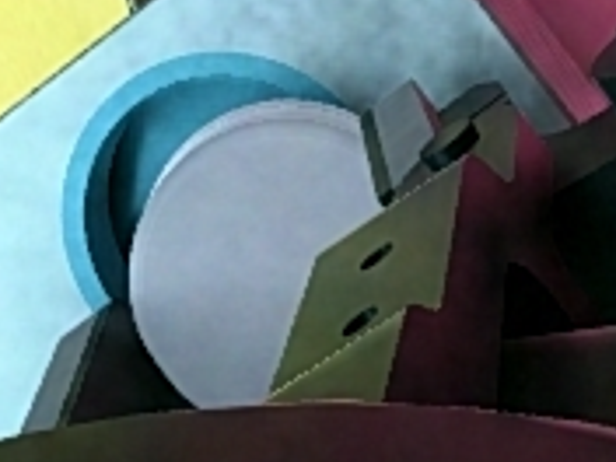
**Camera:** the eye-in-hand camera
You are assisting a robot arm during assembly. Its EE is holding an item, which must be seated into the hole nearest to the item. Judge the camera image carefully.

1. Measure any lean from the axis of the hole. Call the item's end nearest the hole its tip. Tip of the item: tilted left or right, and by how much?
Left by 11°

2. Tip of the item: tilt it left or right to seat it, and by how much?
Right by 11°

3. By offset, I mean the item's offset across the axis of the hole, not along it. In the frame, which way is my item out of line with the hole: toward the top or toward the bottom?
bottom

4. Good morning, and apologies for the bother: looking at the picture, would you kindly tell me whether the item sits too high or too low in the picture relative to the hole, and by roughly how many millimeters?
Too low, by 1 mm

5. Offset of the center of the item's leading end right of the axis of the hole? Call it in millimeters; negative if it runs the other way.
9

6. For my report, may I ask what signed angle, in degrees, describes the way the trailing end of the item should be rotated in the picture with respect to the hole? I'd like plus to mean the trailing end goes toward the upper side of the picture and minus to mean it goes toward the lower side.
-4°

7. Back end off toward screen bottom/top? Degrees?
Toward screen top, 4°
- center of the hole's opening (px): (226, 221)
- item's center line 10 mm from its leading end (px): (287, 267)
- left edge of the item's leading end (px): (141, 246)
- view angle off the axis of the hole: 21°
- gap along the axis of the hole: 6 mm
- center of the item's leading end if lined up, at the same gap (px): (213, 235)
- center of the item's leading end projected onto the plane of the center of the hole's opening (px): (300, 232)
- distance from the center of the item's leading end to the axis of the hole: 9 mm
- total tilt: 12°
